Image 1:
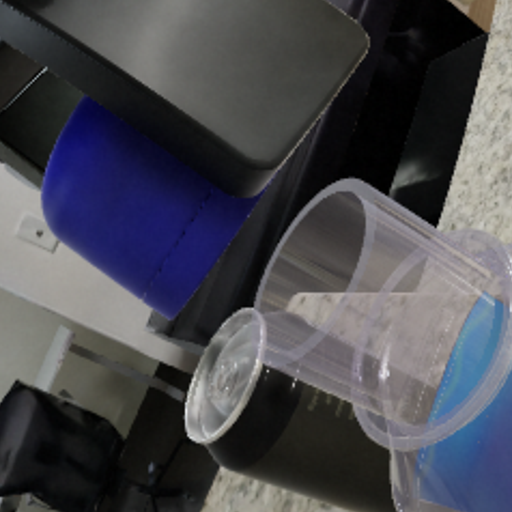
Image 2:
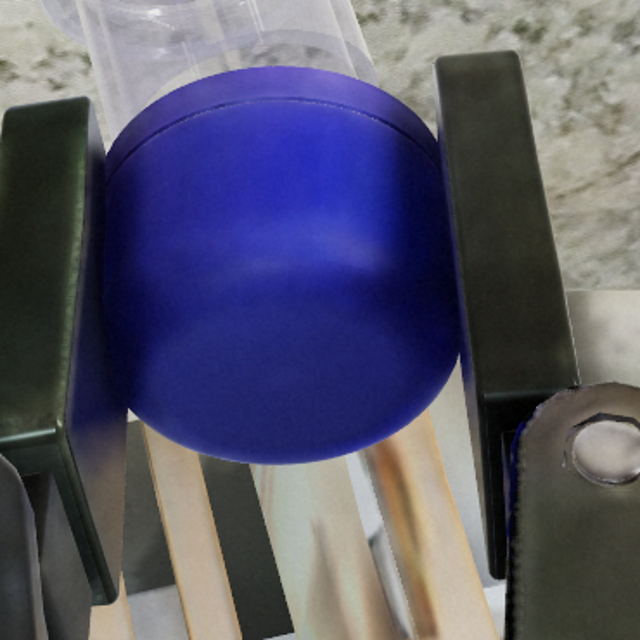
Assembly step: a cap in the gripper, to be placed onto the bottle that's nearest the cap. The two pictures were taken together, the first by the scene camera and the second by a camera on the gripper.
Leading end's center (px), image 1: (244, 212)
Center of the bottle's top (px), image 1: (307, 269)
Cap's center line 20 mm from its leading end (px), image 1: (103, 120)
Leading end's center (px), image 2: (272, 194)
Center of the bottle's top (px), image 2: (247, 120)
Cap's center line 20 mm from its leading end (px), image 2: (281, 375)
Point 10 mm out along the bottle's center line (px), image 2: (274, 208)
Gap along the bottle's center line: 10.2 mm
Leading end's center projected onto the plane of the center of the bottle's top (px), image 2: (244, 103)
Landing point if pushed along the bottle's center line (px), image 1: (313, 250)
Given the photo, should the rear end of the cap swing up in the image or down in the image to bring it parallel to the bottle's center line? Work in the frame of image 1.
Down
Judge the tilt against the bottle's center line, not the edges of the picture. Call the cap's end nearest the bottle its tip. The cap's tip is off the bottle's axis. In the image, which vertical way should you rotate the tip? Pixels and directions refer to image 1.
Up
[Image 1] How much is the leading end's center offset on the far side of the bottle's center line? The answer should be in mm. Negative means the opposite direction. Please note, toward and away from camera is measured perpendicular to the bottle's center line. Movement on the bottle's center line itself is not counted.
1.1
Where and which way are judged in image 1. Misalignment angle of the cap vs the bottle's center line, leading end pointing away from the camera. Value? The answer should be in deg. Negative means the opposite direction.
-15
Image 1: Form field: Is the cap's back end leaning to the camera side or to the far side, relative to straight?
The back end leans 15° to the far side.
